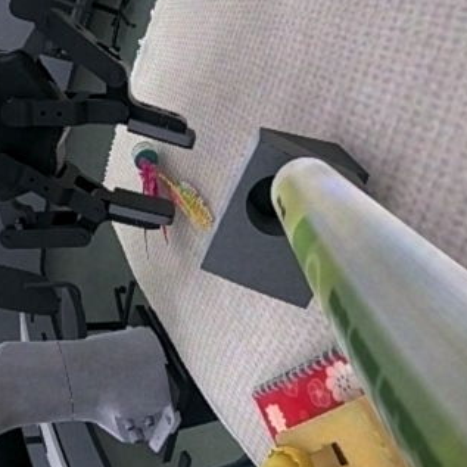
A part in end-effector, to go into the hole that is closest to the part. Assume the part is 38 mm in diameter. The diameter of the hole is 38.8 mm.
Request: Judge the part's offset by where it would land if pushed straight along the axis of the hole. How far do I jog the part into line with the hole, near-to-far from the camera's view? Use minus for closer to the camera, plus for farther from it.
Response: +11.4 mm
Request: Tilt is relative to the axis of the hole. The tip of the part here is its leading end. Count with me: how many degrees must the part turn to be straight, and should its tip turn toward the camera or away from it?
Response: 2.3 degrees, toward the camera.
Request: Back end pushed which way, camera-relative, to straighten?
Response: Away from the camera.
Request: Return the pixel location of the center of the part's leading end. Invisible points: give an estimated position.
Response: (305, 191)
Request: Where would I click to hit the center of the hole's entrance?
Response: (278, 206)
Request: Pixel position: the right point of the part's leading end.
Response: (338, 183)
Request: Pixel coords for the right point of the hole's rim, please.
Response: (310, 199)
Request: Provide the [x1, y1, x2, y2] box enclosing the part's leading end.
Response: [271, 157, 338, 223]
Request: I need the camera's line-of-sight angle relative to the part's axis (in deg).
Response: 18.7
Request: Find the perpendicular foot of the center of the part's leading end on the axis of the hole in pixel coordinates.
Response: (279, 216)
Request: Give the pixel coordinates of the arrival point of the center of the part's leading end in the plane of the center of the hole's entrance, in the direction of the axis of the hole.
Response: (302, 182)
